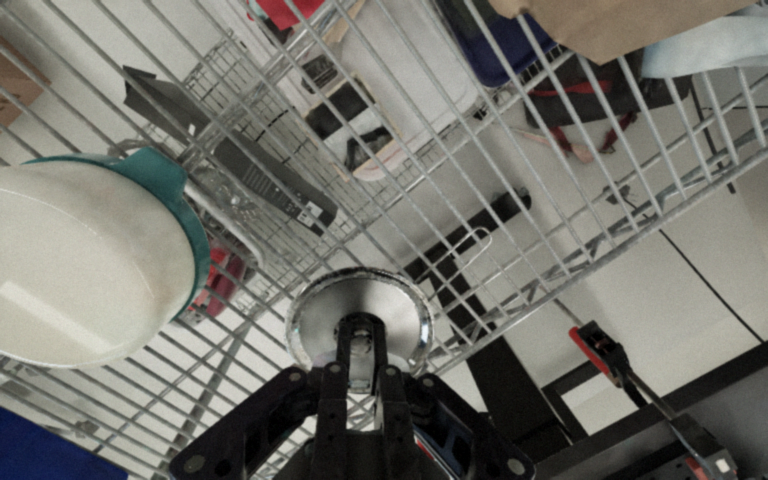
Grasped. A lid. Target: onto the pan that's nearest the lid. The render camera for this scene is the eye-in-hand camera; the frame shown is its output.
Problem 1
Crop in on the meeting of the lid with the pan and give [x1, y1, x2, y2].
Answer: [230, 100, 530, 400]
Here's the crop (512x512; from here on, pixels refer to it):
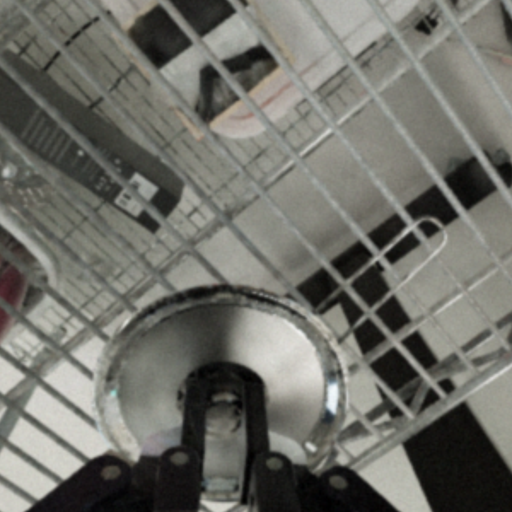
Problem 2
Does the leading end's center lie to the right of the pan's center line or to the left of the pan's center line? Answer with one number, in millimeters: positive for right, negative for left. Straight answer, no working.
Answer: -4
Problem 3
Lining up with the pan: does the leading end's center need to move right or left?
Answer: right
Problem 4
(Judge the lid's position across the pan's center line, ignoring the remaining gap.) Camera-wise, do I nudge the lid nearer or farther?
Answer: farther
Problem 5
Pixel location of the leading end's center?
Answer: x=222, y=394
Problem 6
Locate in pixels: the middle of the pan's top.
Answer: x=231, y=419
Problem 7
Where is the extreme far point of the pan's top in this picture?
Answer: x=230, y=505
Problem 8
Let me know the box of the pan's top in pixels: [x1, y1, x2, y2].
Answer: [116, 318, 343, 504]
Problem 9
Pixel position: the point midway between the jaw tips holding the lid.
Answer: x=222, y=403
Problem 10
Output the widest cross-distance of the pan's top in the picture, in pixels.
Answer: 228 px
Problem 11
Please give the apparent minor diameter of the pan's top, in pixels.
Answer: 184 px
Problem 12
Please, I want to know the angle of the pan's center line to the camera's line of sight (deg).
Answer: 40°
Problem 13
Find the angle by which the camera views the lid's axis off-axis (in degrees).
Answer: 37°
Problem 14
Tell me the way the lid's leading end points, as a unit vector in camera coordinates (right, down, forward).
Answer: [-0.06, -0.35, 0.94]
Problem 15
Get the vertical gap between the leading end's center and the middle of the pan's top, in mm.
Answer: 15 mm
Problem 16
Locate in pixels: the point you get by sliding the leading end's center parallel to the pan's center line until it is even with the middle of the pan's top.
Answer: x=223, y=371
